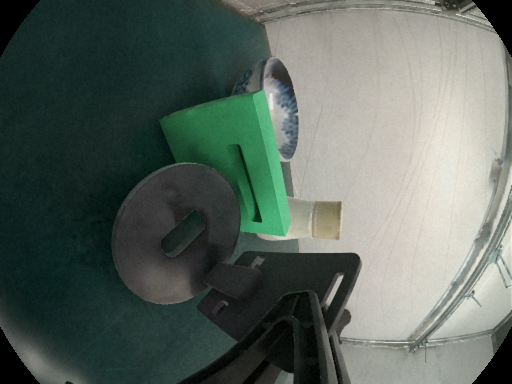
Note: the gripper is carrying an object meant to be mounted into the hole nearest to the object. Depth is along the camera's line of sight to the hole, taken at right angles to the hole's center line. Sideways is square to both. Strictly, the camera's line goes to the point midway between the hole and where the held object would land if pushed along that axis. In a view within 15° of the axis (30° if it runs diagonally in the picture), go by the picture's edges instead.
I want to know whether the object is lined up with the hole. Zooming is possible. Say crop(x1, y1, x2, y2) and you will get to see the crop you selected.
crop(60, 60, 370, 370)
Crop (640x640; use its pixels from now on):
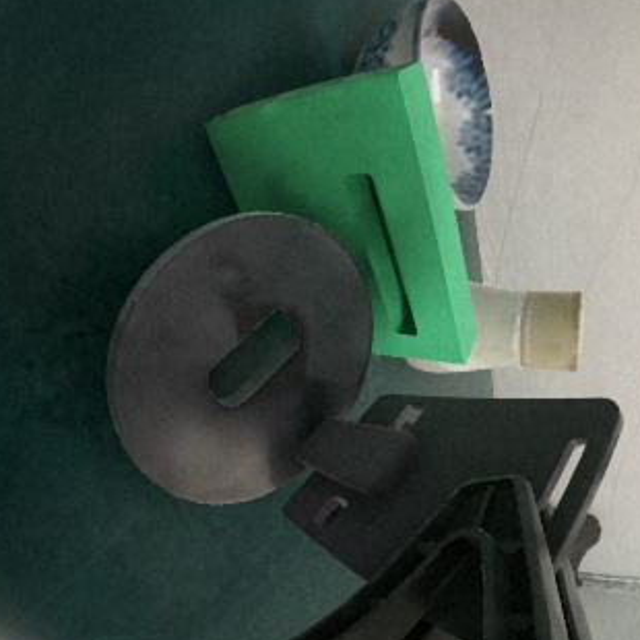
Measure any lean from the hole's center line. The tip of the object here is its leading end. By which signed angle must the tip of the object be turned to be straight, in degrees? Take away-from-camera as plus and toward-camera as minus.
+11°
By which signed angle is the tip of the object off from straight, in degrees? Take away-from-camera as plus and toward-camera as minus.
-11°
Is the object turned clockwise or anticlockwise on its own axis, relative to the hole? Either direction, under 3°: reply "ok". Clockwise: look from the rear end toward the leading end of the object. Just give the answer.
ok
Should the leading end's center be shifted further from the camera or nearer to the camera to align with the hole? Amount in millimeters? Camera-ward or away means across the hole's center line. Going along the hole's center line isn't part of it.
nearer, 8.1 mm
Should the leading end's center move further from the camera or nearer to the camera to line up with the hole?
nearer
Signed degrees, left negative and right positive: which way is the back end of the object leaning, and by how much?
-9°
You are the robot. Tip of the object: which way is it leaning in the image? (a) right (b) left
a
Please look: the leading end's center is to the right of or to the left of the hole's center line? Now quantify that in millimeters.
left, 3.8 mm
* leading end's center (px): (360, 277)
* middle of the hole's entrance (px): (384, 264)
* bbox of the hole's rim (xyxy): [341, 172, 419, 336]
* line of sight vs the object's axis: 60°
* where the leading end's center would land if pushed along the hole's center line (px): (364, 271)
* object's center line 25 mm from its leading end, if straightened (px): (321, 329)
